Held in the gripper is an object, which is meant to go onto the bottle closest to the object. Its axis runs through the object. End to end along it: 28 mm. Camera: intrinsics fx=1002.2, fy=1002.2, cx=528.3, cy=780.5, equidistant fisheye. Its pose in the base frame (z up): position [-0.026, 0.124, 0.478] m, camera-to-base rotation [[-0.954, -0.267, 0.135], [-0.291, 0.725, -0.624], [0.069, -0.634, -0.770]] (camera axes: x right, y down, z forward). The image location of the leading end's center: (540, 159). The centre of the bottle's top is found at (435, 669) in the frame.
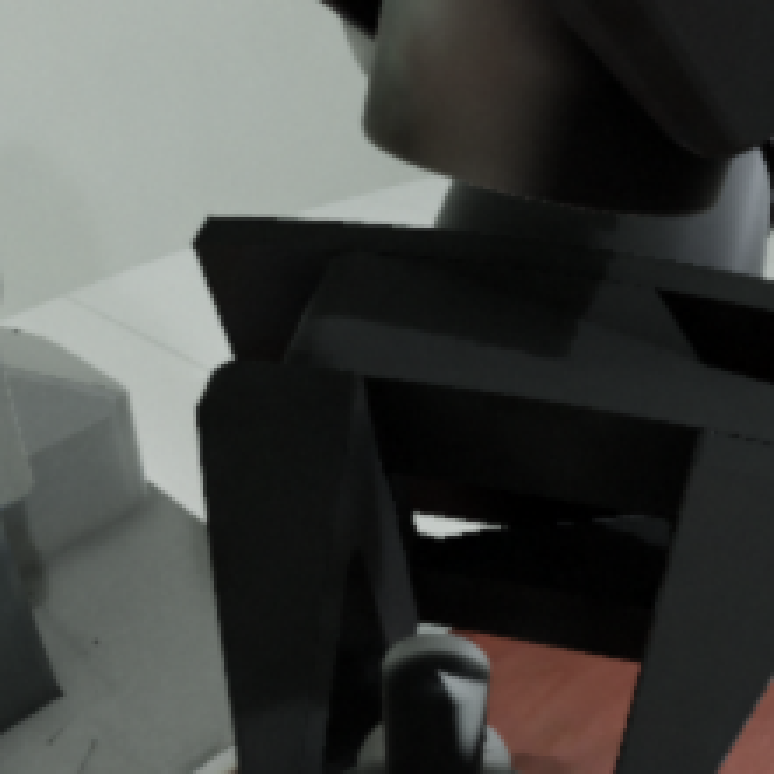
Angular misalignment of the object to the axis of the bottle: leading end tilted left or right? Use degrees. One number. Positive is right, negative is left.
-8

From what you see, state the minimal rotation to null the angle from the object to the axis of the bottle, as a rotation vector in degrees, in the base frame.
[-5, 7, 0]

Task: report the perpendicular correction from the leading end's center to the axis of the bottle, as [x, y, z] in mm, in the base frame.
[5.3, 1.2, 0.0]

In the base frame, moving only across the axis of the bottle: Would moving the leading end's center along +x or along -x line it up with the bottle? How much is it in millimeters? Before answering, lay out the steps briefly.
Move right ≈ -5.5 mm, along [-0.95, -0.31, 0.00]
Move to the far side ≈ 0.5 mm, along [0.31, -0.95, 0.00]
x: -5.5 × -0.95 + 0.5 × 0.31 = 5.4 mm
So: 5.4 mm +x

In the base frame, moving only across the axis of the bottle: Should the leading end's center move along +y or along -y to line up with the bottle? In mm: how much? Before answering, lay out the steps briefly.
Move right ≈ -5.5 mm, along [-0.95, -0.31, 0.00]
Move to the far side ≈ 0.5 mm, along [0.31, -0.95, 0.00]
y: -5.5 × -0.31 + 0.5 × -0.95 = 1.2 mm
So: 1.2 mm +y

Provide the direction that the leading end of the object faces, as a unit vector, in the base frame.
[0.13, 0.08, -0.99]

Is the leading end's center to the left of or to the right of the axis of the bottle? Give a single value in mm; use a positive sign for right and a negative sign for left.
5.5
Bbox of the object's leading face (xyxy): [359, 115, 715, 222]
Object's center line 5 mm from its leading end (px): (560, 80)
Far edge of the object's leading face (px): (535, 126)
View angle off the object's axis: 78°
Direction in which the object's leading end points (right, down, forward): [-0.21, 0.65, 0.73]
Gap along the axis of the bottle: 42.0 mm
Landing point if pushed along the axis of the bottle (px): (502, 675)
